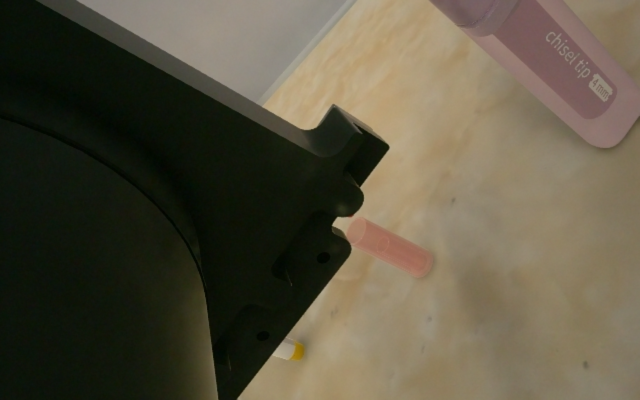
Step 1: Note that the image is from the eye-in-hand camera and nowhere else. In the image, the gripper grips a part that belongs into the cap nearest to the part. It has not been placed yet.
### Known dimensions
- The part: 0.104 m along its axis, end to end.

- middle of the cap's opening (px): [355, 230]
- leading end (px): [353, 215]
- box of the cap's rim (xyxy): [346, 218, 364, 243]
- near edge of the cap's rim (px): [362, 234]
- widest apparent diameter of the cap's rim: 26 px
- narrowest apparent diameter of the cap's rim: 15 px
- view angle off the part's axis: 56 degrees
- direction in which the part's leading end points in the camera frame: [0.78, 0.39, 0.49]
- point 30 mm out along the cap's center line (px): [297, 202]
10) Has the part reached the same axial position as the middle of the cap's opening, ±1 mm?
no
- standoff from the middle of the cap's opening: 6 mm
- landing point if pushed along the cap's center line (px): [363, 220]
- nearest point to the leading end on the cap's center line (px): [345, 226]
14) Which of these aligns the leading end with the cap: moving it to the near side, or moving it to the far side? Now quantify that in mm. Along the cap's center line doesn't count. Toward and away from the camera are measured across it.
far side, 2 mm
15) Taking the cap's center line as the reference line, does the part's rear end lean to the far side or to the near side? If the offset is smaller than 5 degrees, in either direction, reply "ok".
ok
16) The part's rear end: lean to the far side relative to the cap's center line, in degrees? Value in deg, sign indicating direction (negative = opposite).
0
